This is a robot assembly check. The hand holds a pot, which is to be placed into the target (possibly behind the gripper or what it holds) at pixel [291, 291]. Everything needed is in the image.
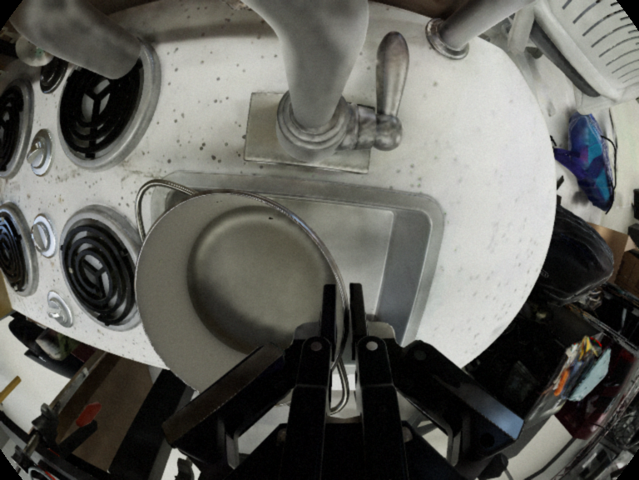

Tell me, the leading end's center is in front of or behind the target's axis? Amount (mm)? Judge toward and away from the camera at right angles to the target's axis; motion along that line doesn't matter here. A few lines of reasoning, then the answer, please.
Leading end at (258, 284), target at (291, 291)
Gap along the axis ≈ 23.6 mm
Pushed straight in, it lands at (262, 272)
Its miss has a component of 12.2 px toward the viewer
Scale that way ≈ 1.09 px/mm
Offset = 12.2 / 1.09 = 11.2 mm
=> 11.2 mm in front
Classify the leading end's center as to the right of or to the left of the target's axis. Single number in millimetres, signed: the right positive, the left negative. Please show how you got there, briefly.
Leading end at (258, 284), target at (291, 291)
Gap along the axis ≈ 23.6 mm
Pushed straight in, it lands at (262, 272)
Its miss has a component of 32.5 px to the left
Scale that way ≈ 1.2 px/mm
Offset = 32.5 / 1.2 = 27.1 mm
=> -27.1
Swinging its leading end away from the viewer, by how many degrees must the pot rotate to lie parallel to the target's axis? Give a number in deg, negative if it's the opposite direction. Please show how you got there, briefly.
Leading end at (258, 284)
50 mm back along its center line: (231, 307)
If it were straight, that would be at (245, 321)
The difference has a component of 8.8 px toward the viewer
At about 1.46 px/mm, that's 8.8 / 1.46 = 6.0 mm
Its rear end leans asin(6.0 / 50) = 7° that way, so its leading end points away from the viewer
=> -7
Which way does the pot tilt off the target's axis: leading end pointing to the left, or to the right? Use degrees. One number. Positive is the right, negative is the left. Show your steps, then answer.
Leading end at (258, 284)
50 mm back along its center line: (231, 307)
If it were straight, that would be at (245, 321)
The difference has a component of 16.0 px to the left
At about 1.74 px/mm, that's 16.0 / 1.74 = 9.2 mm
Its rear end leans asin(9.2 / 50) = 11° that way, so its leading end points to the right
=> 11
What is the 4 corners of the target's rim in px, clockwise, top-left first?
(165, 186), (434, 212), (395, 363), (178, 347)
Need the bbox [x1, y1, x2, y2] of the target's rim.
[165, 186, 434, 363]
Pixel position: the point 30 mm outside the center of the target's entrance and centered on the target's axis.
(290, 309)
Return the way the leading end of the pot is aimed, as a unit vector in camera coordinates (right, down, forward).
[0.08, -0.10, 0.99]
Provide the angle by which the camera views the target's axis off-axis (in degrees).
26
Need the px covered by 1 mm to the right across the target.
1.2
